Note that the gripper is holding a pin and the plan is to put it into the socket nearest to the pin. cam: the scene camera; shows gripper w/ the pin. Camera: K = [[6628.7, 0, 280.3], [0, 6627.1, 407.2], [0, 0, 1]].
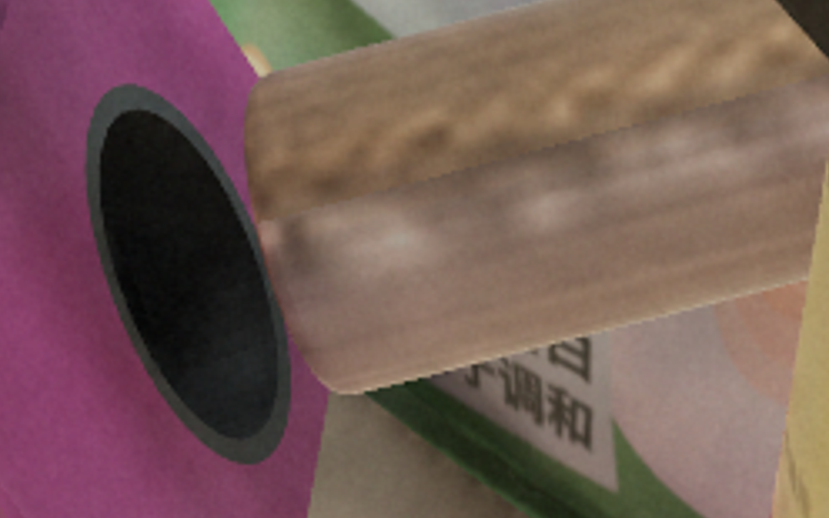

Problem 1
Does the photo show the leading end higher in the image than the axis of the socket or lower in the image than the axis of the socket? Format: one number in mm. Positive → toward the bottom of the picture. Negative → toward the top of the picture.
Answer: 0

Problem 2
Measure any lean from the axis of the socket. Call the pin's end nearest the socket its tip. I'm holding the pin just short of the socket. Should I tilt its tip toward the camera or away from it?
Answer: Away from the camera.

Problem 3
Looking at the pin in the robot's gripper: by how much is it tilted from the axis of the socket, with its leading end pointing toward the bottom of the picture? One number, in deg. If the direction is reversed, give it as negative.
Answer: -6

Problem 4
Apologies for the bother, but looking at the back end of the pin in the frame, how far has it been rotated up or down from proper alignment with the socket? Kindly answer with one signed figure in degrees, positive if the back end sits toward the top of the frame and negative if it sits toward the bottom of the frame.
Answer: -6°
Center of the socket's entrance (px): (190,273)
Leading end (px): (295,237)
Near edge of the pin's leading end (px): (257,254)
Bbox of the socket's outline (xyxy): [99, 108, 277, 439]
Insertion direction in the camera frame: [-0.86, 0.32, 0.39]
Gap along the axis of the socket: 10 mm
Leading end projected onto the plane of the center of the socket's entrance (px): (193,276)
